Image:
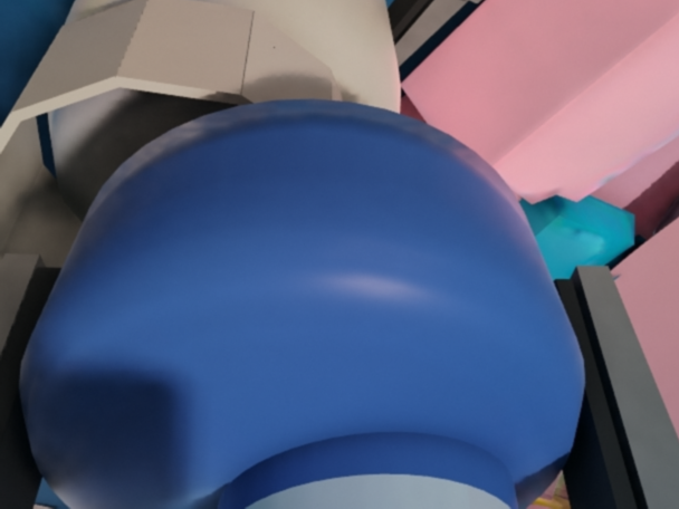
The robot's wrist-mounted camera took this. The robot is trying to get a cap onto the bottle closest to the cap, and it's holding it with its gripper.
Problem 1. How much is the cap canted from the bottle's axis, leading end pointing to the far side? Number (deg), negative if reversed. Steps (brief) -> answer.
Leading end at x=311, y=296
20 mm back along its center line: x=310, y=425
If it were straight, that would be at x=310, y=429
The difference has a component of 3.9 px to the near side
At about 4.73 px/mm, that's 3.9 / 4.73 = 0.8 mm
Its back end leans asin(0.8 / 20) = 2° that way, so its leading end points to the far side
=> 2
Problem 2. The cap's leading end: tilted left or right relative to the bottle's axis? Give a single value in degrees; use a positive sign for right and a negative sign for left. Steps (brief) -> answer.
Leading end at x=311, y=296
20 mm back along its center line: x=310, y=425
If it were straight, that would be at x=310, y=429
The difference has a component of 1.7 px left
At about 8.81 px/mm, that's 1.7 / 8.81 = 0.2 mm
Its back end leans asin(0.2 / 20) = 1° that way, so its leading end points right
=> 1
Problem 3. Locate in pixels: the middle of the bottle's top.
x=176, y=246
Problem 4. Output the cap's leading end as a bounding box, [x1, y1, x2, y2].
[77, 98, 534, 420]
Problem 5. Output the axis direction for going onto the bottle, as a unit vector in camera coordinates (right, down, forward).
[-0.05, -0.70, 0.71]
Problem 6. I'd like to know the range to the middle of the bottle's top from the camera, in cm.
9.7 cm
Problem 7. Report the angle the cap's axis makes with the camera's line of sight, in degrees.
47
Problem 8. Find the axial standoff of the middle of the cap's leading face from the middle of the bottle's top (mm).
9.0
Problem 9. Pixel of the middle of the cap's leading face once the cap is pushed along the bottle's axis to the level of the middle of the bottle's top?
x=311, y=249
